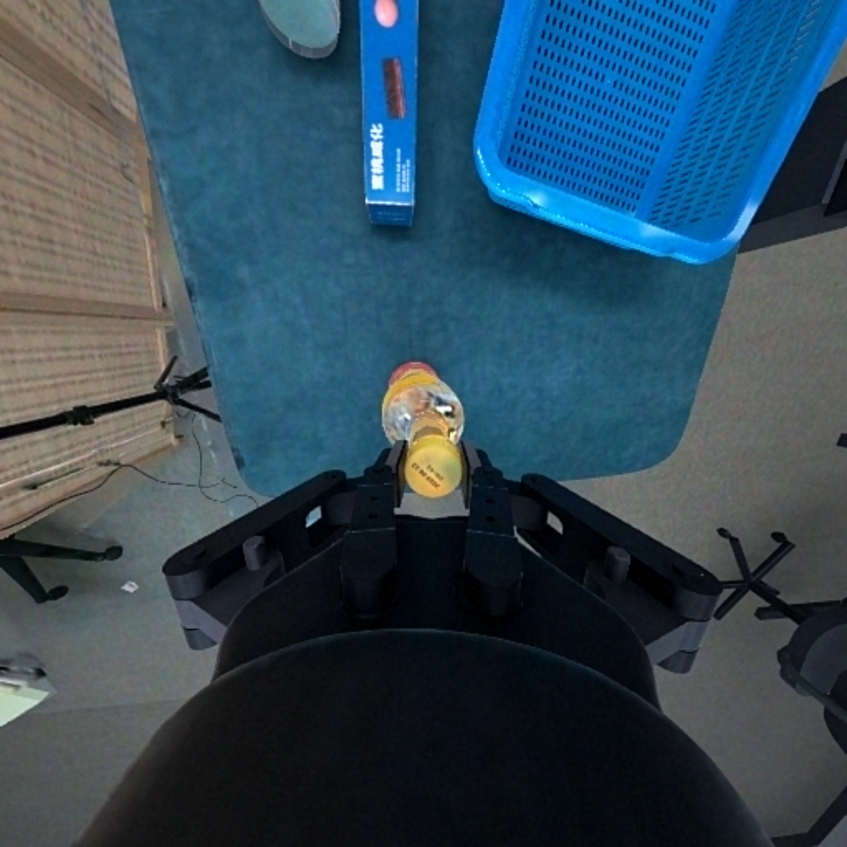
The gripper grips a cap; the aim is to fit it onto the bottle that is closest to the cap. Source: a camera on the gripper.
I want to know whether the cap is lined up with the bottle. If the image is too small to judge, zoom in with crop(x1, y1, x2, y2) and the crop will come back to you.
crop(340, 380, 510, 550)
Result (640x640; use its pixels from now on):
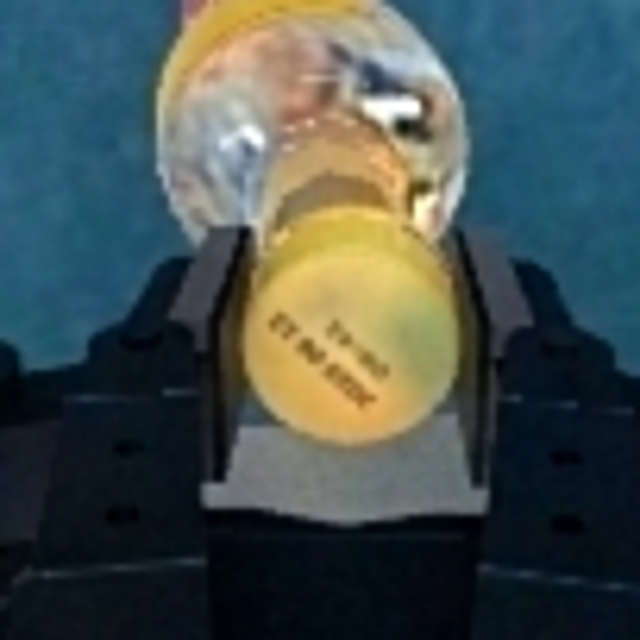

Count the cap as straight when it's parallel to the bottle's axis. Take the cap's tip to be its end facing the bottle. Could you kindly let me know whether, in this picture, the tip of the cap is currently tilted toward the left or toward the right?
The tip is tilted toward the right.

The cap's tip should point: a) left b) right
a
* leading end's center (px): [351, 299]
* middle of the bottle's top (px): [335, 233]
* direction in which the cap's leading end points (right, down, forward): [0.05, -0.30, 0.95]
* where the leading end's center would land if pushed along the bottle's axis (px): [338, 248]
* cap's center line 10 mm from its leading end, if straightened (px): [359, 329]
